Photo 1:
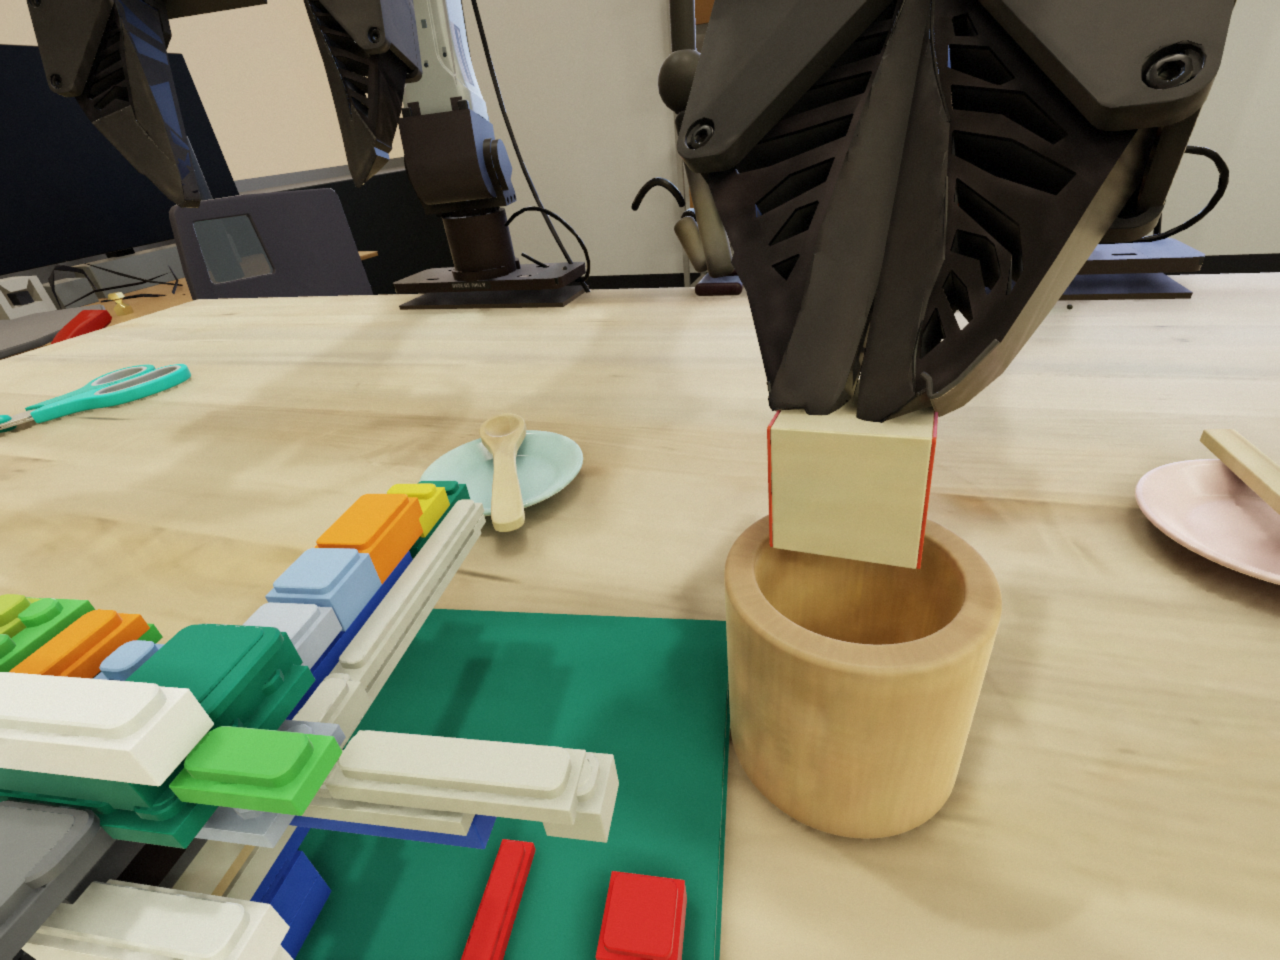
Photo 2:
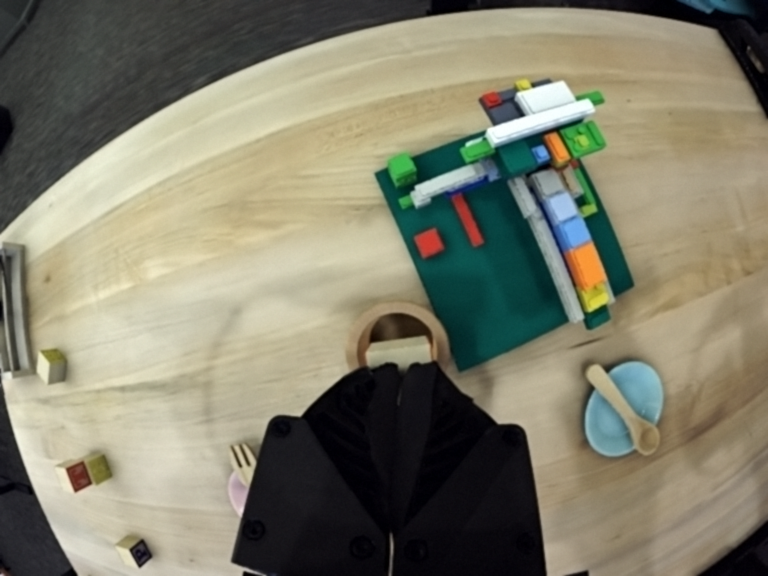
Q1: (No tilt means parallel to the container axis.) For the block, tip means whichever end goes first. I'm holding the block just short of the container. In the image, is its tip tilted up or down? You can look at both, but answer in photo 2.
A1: Up
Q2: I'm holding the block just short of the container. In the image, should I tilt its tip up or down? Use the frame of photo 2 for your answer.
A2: Down
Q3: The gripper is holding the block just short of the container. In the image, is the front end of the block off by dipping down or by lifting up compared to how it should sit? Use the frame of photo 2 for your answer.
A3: up
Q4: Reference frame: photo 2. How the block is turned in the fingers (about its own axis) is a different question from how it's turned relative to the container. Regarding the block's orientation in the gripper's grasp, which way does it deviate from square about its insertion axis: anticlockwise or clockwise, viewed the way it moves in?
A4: Anticlockwise
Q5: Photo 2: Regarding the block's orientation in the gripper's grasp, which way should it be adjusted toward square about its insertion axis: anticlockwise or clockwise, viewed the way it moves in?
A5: Clockwise
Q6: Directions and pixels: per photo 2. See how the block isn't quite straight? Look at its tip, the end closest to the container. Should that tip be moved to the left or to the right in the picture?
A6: Right
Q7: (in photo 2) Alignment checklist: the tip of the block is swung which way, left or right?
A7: left
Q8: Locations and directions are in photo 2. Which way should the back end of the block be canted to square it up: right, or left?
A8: It should be canted left.
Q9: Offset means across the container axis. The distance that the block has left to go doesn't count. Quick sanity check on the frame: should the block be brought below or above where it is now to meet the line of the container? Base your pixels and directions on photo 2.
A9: Above
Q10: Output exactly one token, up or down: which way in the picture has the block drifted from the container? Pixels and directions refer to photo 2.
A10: down
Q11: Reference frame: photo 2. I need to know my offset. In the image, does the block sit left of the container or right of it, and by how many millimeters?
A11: Right of it, 3.2 mm
